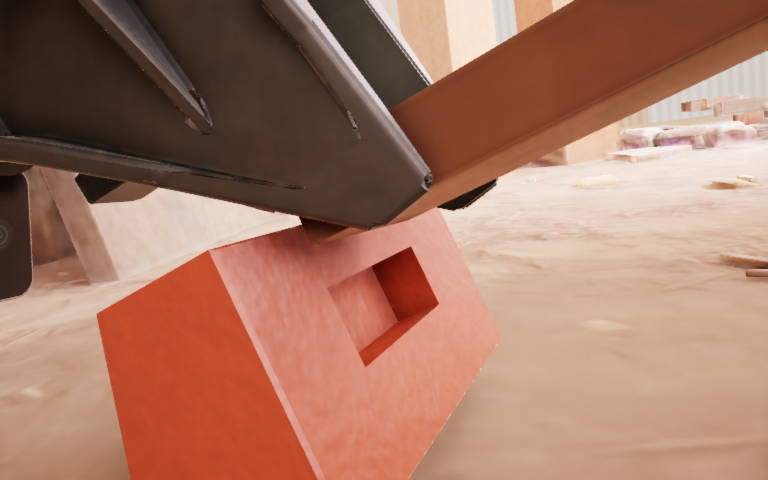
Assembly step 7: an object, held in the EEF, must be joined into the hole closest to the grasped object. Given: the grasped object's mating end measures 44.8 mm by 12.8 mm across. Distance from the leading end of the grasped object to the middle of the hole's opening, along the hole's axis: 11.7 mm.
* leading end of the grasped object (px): [351, 202]
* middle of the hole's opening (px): [391, 297]
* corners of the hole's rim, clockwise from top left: [327, 287], [411, 246], [439, 304], [365, 367]
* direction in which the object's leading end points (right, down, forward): [-0.83, 0.39, 0.39]
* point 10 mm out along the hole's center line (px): [428, 280]
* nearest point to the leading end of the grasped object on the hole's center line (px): [434, 278]
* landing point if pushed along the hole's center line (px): [305, 227]
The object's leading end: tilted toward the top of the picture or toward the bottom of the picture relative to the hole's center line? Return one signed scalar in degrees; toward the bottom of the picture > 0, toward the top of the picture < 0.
-1
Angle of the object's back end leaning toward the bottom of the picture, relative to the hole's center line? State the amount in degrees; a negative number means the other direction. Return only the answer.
+1
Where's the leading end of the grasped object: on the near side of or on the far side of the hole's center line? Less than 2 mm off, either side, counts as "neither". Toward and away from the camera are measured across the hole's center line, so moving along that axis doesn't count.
near side
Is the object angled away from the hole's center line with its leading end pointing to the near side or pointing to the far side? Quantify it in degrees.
1° to the near side
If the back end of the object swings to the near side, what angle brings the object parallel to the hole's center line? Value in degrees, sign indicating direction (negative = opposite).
+1
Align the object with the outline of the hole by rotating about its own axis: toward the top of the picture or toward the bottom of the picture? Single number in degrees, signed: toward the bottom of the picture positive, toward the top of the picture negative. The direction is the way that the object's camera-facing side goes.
+2
